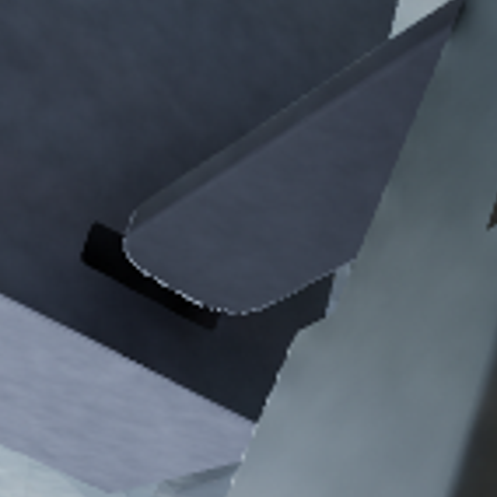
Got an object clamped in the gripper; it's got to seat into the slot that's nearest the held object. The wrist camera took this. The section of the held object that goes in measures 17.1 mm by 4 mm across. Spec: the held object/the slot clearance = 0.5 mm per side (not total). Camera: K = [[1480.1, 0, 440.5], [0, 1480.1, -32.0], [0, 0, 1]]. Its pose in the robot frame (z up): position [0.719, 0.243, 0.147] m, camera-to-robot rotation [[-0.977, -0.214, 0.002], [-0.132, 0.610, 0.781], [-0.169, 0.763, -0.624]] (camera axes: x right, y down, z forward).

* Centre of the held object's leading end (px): (173, 273)
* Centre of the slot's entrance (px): (155, 277)
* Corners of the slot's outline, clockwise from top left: (93, 218), (225, 292), (214, 333), (78, 261)
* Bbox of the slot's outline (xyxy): [78, 218, 225, 333]
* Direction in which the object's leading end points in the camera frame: [-0.64, 0.43, 0.64]
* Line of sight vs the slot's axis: 36.7°
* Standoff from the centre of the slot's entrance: 3.3 mm
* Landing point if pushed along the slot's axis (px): (155, 280)
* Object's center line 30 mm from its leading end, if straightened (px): (359, 199)
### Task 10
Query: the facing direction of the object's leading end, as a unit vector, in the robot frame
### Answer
[0.53, 0.85, 0.04]
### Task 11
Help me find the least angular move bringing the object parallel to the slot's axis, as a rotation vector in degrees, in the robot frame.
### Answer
[-2, 1, -5]
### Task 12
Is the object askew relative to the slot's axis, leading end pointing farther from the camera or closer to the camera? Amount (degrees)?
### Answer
Farther, 2.2°
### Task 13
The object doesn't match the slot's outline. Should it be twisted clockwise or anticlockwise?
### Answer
anticlockwise
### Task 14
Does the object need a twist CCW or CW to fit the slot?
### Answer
It needs a 4.1° twist CCW.
